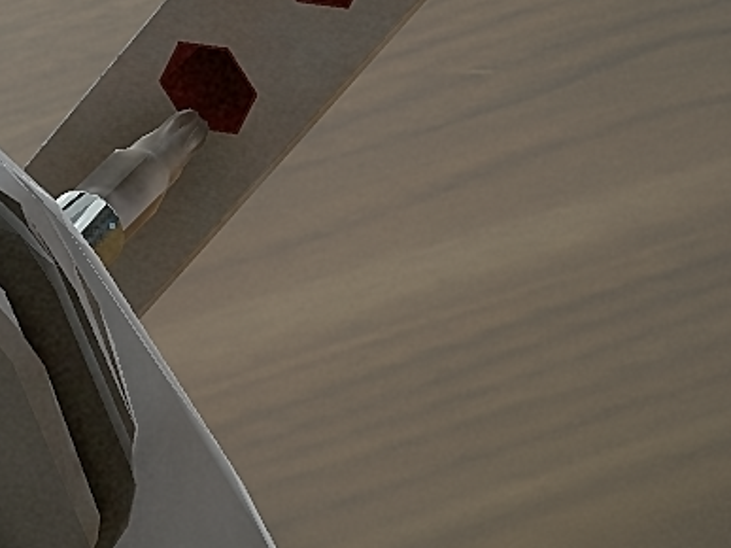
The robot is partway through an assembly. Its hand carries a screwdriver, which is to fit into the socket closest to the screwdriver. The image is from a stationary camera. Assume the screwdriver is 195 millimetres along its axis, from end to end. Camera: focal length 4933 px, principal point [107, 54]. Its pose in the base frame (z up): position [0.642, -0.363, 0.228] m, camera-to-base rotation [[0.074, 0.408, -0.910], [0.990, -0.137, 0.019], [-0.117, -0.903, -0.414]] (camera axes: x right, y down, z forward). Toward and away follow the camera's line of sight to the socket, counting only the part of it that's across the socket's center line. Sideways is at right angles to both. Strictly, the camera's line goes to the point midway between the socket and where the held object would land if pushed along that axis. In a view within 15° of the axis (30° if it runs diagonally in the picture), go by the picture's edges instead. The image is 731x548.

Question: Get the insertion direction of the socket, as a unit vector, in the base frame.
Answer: [-0.85, 0.53, 0.00]
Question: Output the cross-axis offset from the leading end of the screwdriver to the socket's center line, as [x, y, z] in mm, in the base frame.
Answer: [-0.1, -0.2, 2.1]
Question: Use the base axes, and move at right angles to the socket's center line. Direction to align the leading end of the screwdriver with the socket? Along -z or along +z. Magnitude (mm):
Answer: +z, 2.1 mm
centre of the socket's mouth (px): [208, 87]
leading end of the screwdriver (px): [196, 121]
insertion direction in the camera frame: [0.46, -0.42, 0.78]
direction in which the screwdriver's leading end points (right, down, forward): [0.46, -0.42, 0.78]
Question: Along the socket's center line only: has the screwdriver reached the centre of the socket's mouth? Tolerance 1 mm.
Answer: no
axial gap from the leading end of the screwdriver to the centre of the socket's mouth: 3.7 mm
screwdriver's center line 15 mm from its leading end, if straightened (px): [131, 184]
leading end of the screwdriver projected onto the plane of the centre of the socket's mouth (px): [212, 106]
